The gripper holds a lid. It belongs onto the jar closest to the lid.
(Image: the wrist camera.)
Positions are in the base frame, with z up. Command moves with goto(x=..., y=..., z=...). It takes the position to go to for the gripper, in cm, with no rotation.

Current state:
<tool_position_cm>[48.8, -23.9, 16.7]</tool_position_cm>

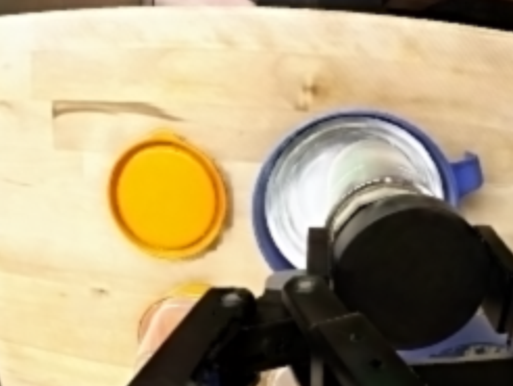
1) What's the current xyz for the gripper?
[48.8, -23.9, 16.7]

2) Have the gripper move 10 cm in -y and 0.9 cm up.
goto(x=48.8, y=-33.9, z=17.6)
